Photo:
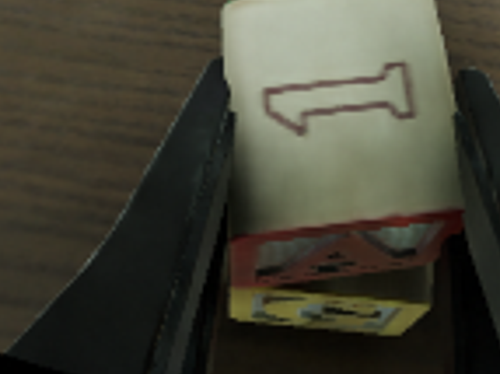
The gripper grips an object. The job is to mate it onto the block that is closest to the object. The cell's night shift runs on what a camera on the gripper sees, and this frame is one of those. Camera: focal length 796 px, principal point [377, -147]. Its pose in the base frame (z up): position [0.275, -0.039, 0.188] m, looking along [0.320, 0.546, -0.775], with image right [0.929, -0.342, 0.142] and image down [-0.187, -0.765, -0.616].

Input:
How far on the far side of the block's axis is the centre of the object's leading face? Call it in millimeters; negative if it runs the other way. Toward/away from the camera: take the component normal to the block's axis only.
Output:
0.7
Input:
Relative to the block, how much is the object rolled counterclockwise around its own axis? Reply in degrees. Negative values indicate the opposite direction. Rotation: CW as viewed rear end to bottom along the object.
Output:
12
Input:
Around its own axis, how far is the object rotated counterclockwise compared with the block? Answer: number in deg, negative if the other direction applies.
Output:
12
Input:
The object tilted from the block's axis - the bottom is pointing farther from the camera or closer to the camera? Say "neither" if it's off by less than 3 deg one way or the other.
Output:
neither
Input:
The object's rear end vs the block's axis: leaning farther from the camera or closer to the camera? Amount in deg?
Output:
1 deg farther
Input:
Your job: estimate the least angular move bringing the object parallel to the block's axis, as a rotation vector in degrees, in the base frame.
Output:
[0, 0, 0]
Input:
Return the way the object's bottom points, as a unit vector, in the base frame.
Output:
[-0.01, -0.01, -1.00]
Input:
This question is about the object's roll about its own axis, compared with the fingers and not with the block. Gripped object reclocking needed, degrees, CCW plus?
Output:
-9°
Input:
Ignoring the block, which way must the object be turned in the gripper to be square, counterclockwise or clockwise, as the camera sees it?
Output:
It must be turned clockwise in the gripper.
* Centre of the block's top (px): [341, 186]
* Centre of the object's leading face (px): [323, 170]
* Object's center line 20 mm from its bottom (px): [336, 124]
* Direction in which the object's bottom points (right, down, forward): [-0.15, 0.62, 0.77]
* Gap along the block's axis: 2.0 mm
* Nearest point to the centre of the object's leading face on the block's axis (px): [343, 183]
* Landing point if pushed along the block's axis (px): [321, 174]
